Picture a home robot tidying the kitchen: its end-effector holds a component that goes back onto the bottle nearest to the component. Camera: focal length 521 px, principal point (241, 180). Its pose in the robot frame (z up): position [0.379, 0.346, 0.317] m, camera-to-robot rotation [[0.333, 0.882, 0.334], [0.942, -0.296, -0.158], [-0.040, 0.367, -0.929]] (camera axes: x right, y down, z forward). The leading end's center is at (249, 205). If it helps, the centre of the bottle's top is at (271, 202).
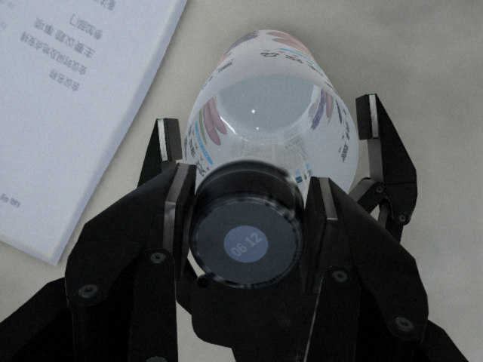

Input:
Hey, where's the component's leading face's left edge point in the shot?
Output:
(194, 204)
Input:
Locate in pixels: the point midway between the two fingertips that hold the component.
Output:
(248, 208)
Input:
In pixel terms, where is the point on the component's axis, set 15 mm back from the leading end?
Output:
(246, 233)
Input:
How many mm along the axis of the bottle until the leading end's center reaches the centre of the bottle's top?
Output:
4.4 mm
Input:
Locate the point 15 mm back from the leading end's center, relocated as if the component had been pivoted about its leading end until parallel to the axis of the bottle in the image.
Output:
(247, 228)
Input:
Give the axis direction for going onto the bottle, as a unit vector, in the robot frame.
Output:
[0.00, 0.00, -1.00]
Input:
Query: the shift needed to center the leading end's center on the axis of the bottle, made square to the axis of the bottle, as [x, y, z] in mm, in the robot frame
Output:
[2.9, 5.9, 0.0]
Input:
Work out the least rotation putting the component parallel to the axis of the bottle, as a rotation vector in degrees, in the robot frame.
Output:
[-2, -5, 0]
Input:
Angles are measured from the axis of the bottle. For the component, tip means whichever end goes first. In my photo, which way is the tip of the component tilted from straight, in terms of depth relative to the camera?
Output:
Toward the camera
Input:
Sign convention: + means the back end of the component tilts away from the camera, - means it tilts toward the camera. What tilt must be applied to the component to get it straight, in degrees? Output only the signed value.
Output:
-6
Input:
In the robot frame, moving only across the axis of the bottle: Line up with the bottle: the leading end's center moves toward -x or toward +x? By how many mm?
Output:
2.9 mm +x
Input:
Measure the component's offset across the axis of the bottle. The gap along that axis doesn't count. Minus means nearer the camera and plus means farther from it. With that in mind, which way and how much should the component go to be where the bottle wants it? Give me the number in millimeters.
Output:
+0.7 mm
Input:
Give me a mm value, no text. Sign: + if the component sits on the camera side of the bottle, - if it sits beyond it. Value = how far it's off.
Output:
0.7
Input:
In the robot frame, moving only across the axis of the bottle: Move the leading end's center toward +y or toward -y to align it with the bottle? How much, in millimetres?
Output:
5.9 mm +y
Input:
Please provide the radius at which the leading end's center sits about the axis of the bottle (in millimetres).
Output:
6.6
